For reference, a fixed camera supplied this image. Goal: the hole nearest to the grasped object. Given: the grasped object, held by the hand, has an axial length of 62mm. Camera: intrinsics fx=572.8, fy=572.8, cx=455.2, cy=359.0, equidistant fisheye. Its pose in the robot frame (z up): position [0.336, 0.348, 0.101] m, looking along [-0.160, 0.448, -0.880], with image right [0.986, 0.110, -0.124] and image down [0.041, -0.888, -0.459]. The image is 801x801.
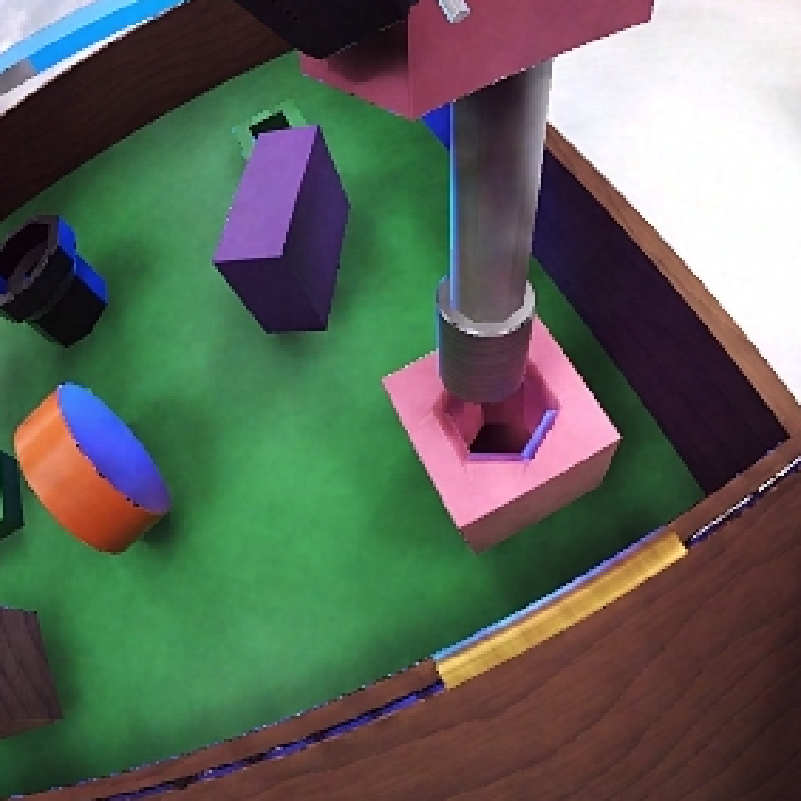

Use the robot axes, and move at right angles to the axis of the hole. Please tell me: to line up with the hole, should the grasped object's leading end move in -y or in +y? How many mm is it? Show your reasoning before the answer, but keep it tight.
Move right ≈ 1.1 mm, along [0.97, 0.24, 0.00]
Move away from the camera ≈ -2.0 mm, along [-0.24, 0.97, 0.00]
y: 1.1 × 0.24 + -2.0 × 0.97 = -1.7 mm
Final answer: -y, 1.7 mm

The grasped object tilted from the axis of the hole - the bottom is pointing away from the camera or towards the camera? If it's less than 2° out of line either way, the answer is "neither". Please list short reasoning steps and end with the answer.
If it were straight, the grasped object would be seen about 27° from end-on
It's seen about 36° from end-on
Its top leans 36 - 27 = 9° away from the camera, so its bottom points towards the camera
Final answer: Towards

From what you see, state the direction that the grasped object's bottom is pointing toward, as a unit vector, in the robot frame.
[-0.11, -0.18, -0.98]

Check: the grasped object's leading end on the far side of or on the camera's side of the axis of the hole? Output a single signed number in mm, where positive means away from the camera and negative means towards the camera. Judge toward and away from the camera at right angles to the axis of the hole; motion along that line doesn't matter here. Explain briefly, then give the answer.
Bottom at (481, 368), hole at (496, 407)
Gap along the axis ≈ 8.8 mm
Pushed straight in, it lands at (486, 395)
Its miss has a component of 13.0 px away from the camera
Scale that way ≈ 6.36 px/mm
Offset = 13.0 / 6.36 = 2.0 mm
Final answer: 2.0

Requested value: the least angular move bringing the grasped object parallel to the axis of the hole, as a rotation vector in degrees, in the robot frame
[10, -6, 0]

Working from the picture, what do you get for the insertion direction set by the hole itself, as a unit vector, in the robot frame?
[0.00, 0.00, -1.00]

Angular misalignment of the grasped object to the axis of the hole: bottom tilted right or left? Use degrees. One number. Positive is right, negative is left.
-8

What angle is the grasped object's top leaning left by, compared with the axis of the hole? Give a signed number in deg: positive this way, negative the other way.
-8

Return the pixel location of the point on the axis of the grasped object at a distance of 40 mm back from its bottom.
(499, 80)

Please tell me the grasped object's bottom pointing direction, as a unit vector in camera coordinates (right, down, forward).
[0.00, 0.60, 0.80]

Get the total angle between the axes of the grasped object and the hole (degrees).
12°
